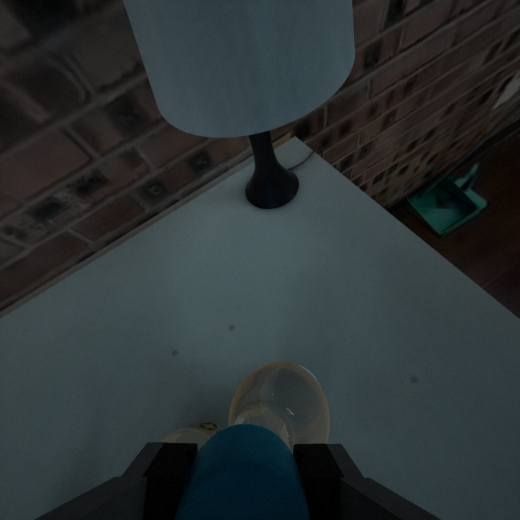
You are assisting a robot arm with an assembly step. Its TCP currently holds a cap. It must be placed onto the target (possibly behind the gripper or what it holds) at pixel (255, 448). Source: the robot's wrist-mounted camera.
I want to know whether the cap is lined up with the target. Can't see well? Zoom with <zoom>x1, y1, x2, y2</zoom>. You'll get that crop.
<zoom>140, 310, 350, 520</zoom>
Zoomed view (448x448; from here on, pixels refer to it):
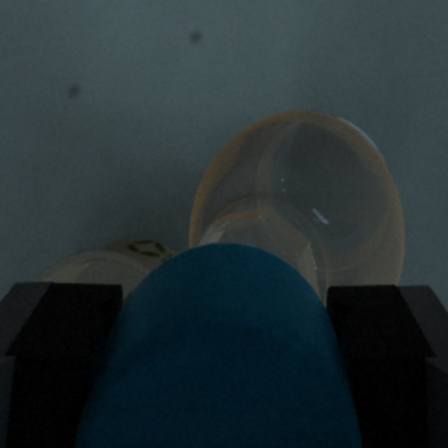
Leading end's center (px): (222,362)
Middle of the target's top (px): (245,296)
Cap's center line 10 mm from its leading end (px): (219,435)
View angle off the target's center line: 19°
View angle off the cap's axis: 37°
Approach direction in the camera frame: [0.20, 0.42, 0.89]
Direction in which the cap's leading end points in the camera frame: [-0.04, 0.12, 0.99]
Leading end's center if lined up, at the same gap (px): (201,356)
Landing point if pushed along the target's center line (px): (260,300)
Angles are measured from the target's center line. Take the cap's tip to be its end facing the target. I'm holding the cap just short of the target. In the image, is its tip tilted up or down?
Up
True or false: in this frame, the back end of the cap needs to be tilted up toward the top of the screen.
True
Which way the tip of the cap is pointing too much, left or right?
It points too much to the left.
